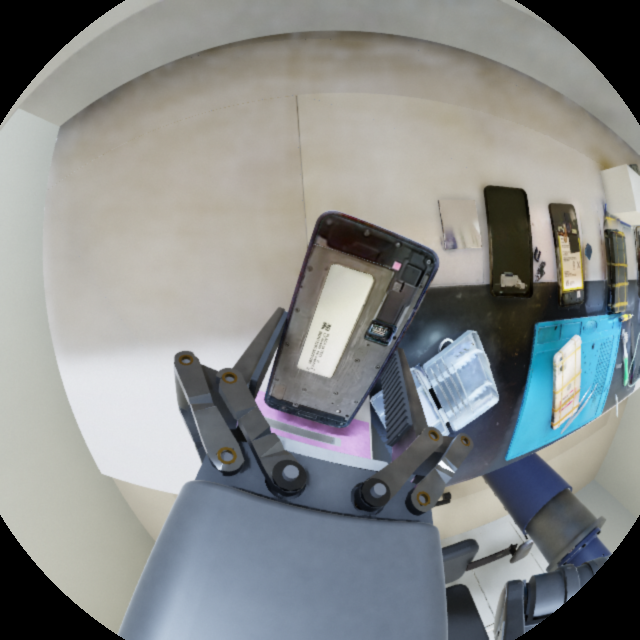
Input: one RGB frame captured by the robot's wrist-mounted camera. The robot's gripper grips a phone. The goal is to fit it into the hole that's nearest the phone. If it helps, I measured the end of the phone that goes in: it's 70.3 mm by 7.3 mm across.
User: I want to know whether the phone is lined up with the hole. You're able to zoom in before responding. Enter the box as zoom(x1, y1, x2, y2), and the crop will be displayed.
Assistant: zoom(130, 190, 490, 550)
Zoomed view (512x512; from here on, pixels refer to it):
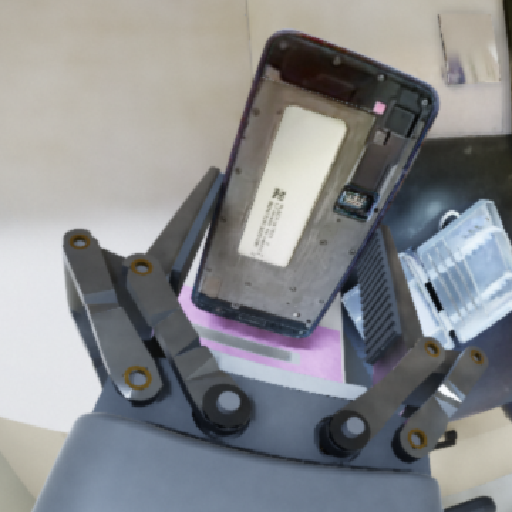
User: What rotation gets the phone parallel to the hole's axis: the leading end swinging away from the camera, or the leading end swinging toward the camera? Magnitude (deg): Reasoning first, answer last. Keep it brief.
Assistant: If it were straight, the phone would be seen about 41° from end-on
It's seen about 41° from end-on
Its tail end leans 41 - 41 = 0°
Answer: 0°
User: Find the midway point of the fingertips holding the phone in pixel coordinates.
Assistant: (296, 205)
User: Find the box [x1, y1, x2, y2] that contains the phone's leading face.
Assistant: [194, 299, 301, 340]
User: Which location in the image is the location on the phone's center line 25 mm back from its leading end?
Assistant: (262, 293)
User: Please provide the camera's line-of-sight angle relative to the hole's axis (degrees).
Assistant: 38
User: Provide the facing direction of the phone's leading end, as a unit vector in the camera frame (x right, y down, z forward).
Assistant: [-0.31, 0.83, 0.47]
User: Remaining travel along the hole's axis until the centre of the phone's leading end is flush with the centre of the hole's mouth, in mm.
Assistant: 25.4 mm
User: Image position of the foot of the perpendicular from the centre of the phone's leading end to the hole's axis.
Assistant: (248, 318)
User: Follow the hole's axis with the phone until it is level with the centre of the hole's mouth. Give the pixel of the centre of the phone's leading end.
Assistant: (237, 345)
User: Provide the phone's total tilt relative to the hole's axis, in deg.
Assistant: 1
